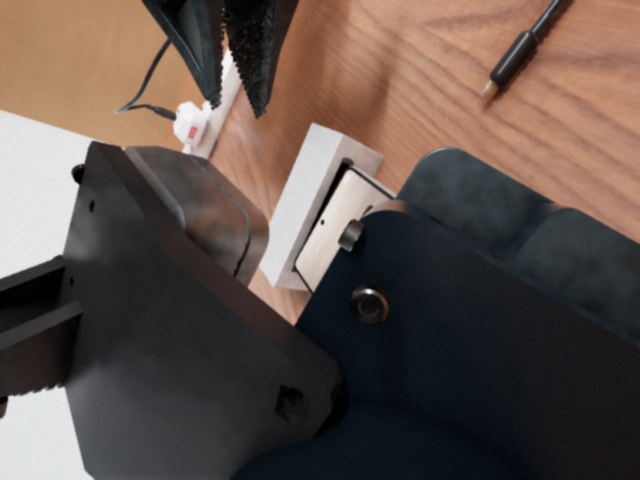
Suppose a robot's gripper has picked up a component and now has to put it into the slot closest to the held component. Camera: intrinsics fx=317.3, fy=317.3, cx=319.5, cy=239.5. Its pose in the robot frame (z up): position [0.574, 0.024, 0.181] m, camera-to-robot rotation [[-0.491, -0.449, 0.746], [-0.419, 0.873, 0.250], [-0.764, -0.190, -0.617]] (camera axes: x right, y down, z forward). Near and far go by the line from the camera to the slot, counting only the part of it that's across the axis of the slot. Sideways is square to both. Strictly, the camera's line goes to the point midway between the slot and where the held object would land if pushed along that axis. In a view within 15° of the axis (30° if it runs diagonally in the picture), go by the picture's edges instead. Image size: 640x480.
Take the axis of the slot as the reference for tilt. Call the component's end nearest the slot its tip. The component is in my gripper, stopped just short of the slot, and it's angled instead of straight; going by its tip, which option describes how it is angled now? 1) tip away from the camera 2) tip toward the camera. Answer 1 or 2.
2

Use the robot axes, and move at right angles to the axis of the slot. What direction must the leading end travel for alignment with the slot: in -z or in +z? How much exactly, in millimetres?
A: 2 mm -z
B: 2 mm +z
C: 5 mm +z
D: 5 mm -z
D

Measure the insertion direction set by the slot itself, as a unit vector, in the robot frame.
[1.00, 0.00, 0.00]

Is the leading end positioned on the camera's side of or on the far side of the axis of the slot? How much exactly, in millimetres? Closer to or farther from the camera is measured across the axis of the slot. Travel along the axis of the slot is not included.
5 mm to the camera's side

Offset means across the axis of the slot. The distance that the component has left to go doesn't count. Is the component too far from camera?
No

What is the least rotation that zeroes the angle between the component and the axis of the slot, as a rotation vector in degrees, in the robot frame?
[0, 2, 7]

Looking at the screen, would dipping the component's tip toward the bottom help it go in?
Yes

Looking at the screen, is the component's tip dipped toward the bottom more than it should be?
No
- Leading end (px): (322, 218)
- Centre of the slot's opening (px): (321, 218)
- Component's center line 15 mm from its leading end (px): (334, 230)
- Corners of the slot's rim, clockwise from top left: (341, 161), (352, 166), (303, 269), (292, 267)
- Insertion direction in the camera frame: [-0.49, -0.45, 0.75]
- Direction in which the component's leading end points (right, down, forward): [-0.47, -0.56, 0.69]
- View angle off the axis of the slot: 39°
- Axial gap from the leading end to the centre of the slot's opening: 7 mm
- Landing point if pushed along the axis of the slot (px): (317, 214)
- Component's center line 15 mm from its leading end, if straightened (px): (334, 228)
